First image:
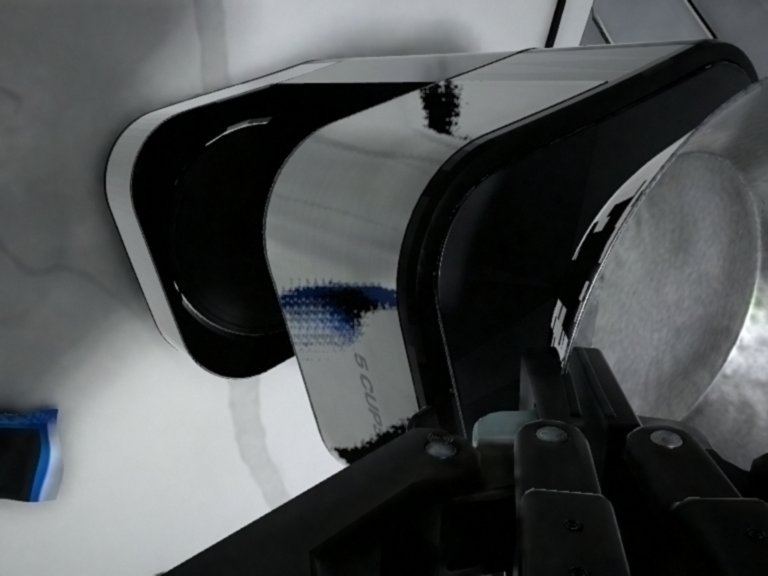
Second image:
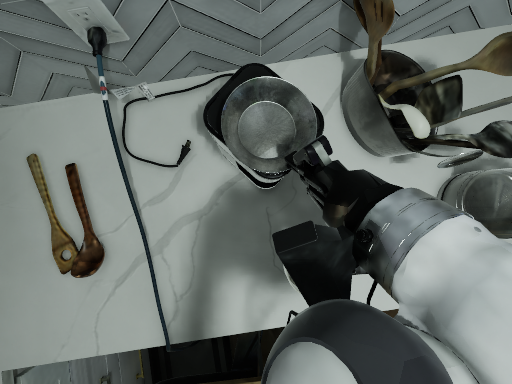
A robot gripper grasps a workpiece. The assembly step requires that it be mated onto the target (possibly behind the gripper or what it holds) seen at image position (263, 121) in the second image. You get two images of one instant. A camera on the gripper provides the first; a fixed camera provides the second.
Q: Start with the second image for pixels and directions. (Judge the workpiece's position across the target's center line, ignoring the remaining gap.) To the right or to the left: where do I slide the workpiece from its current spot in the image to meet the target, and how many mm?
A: To the left, 6.5 mm
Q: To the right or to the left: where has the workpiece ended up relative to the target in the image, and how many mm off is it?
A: To the right, 6.5 mm
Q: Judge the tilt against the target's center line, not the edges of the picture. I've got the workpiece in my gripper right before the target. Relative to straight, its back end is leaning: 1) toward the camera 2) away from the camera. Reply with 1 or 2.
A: 2
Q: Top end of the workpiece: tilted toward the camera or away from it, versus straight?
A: Away
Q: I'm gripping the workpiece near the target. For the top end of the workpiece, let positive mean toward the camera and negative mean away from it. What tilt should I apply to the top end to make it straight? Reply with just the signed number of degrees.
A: 1.6
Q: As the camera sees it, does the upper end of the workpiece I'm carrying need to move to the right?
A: No
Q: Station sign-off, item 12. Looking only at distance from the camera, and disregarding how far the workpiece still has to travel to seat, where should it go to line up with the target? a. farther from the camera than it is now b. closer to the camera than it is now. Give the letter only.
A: a
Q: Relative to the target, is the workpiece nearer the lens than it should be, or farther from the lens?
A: Nearer
